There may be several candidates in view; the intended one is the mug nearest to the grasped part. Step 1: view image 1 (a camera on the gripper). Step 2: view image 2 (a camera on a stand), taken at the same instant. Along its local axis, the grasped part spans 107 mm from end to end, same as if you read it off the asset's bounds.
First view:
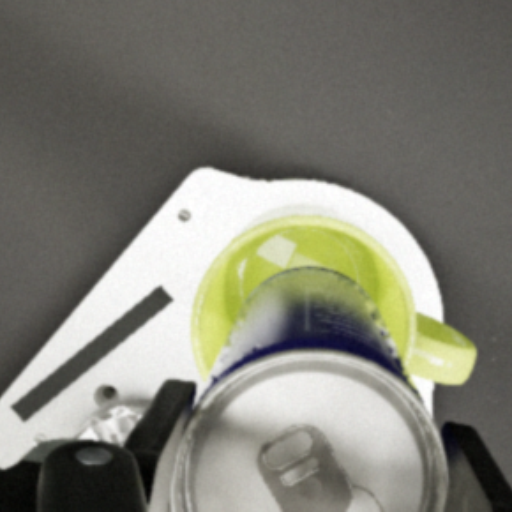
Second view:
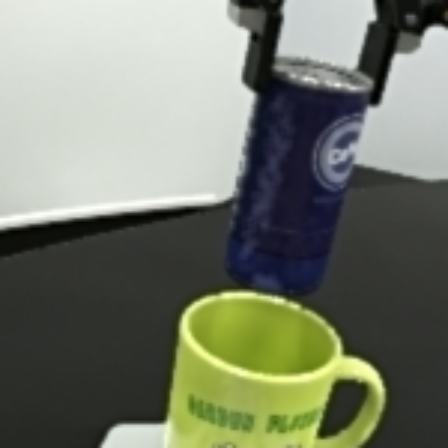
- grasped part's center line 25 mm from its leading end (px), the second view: (282, 228)
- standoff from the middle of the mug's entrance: 33.4 mm
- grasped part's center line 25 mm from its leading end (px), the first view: (309, 362)
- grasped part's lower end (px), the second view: (273, 273)
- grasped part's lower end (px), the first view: (308, 341)
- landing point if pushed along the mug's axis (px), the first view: (306, 318)
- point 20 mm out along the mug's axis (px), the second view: (270, 299)
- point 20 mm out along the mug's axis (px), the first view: (306, 342)

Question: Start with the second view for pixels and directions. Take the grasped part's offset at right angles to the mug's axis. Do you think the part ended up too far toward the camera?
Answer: No

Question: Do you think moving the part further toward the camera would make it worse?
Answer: No
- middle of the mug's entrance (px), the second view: (262, 332)

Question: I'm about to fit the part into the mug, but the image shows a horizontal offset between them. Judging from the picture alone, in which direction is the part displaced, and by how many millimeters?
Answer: Left, 1.7 mm.

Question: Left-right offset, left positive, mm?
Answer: 1.7 mm
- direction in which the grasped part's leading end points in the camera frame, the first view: [-0.06, -0.04, 1.00]
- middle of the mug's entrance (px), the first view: (305, 328)
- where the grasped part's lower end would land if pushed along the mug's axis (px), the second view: (260, 328)
